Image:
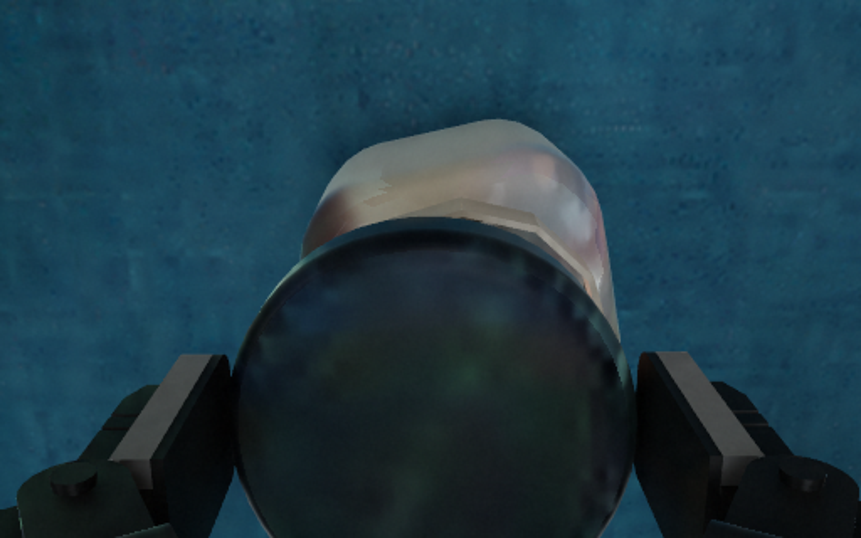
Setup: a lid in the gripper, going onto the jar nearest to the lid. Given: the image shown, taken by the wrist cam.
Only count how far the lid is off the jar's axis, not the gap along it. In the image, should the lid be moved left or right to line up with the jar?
Right

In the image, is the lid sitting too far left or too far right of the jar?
Left

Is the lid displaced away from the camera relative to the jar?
No

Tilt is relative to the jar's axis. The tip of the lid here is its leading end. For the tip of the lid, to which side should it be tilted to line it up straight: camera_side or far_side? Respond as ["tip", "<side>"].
["tip", "camera_side"]

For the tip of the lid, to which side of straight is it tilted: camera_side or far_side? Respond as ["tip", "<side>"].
["tip", "far_side"]

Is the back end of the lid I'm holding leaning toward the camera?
Yes.
